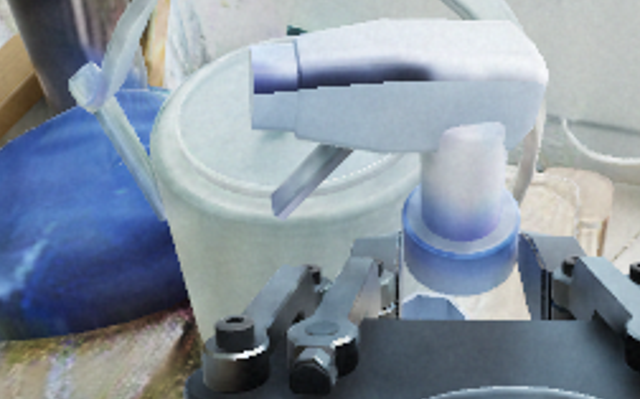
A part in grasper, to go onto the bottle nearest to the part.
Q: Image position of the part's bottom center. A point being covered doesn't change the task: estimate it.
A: (459, 250)
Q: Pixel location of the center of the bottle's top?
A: (427, 325)
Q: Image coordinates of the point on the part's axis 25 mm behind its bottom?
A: (461, 187)
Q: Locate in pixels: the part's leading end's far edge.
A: (458, 209)
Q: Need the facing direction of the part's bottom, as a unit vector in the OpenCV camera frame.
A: [0.03, 0.78, 0.63]
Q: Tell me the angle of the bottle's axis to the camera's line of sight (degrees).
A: 37
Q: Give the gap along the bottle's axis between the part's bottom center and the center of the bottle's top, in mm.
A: 32.1
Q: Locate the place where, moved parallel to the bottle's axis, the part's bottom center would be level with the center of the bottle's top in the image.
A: (458, 321)
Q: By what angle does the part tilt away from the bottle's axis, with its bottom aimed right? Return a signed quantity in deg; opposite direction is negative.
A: -1
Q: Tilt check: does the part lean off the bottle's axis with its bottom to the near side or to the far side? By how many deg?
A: 1° to the far side
